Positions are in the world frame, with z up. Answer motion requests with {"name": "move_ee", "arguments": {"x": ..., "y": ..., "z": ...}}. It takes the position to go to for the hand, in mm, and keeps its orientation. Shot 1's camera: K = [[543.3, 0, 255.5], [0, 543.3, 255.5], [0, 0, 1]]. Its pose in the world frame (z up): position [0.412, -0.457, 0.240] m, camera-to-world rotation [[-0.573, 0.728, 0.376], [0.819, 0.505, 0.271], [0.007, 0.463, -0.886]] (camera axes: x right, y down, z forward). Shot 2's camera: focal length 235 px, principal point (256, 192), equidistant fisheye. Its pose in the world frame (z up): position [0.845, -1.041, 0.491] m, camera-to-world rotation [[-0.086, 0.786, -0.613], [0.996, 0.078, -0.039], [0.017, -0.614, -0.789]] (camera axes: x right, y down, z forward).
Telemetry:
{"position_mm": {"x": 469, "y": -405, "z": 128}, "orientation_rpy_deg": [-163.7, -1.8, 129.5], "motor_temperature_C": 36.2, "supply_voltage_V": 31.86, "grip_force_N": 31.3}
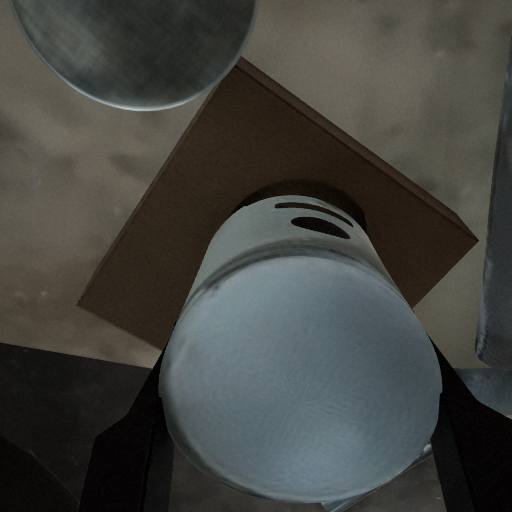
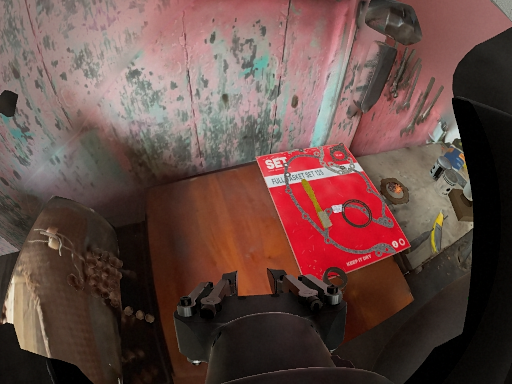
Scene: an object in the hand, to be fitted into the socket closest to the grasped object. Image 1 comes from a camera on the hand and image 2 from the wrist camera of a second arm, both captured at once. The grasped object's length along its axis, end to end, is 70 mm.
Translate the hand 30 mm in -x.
{"name": "move_ee", "arguments": {"x": 439, "y": -405, "z": 128}}
